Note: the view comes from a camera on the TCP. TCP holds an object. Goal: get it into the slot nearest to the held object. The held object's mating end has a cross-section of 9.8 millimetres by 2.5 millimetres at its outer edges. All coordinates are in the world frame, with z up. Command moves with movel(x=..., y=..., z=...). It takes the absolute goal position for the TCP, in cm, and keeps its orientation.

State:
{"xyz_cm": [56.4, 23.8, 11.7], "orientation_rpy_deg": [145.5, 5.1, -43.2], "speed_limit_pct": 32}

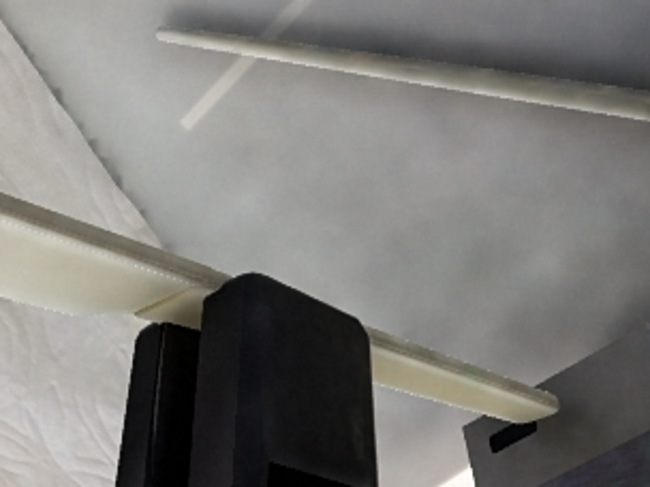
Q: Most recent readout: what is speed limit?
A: 32%
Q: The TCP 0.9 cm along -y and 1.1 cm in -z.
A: movel(x=56.4, y=22.9, z=10.6)
